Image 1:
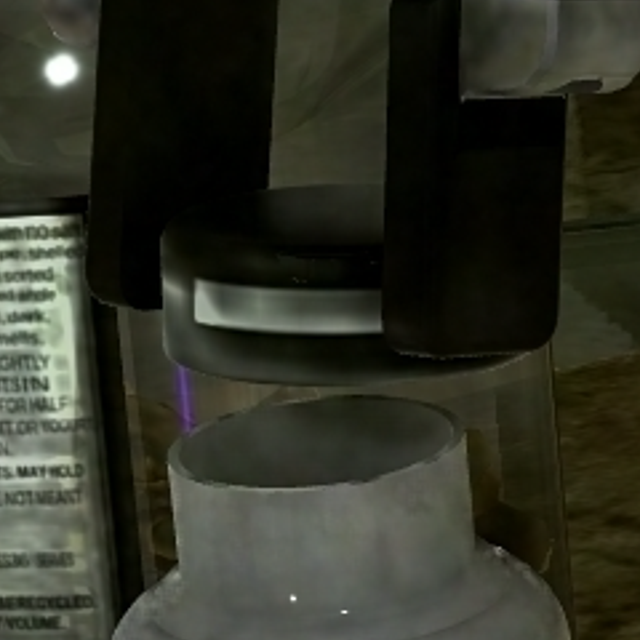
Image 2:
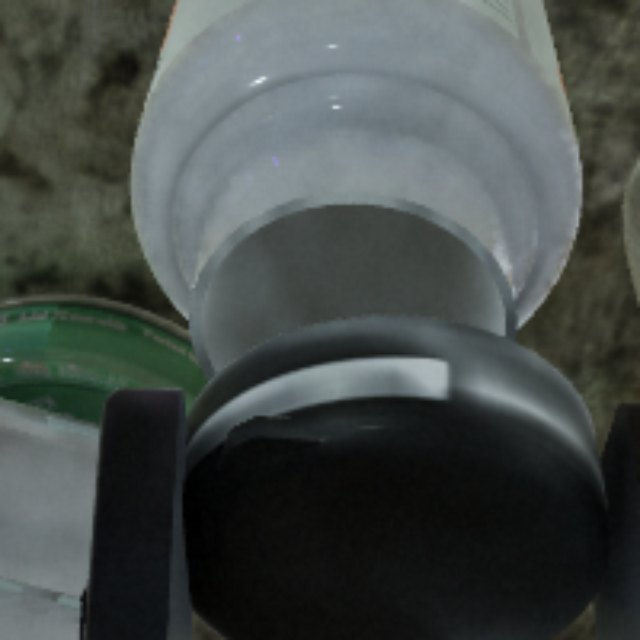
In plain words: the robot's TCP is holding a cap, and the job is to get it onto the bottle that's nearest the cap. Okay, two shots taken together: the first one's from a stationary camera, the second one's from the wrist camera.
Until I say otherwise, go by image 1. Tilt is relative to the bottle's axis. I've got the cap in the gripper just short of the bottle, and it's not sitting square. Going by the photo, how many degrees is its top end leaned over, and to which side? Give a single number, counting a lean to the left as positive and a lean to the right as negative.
-4.1°
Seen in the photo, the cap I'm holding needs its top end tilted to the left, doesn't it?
Yes
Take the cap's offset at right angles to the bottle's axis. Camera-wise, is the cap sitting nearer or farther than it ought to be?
farther
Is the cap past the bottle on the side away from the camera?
Yes
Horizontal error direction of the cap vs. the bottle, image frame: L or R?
R
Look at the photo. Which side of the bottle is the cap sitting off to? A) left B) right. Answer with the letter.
B
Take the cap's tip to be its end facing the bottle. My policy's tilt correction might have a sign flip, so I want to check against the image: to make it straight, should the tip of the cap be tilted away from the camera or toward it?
The tip should be tilted away from the camera.
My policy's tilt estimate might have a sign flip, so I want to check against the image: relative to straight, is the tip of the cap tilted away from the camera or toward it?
The tip is tilted toward the camera.
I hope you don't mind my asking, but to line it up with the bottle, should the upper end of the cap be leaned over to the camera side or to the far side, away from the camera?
Camera side
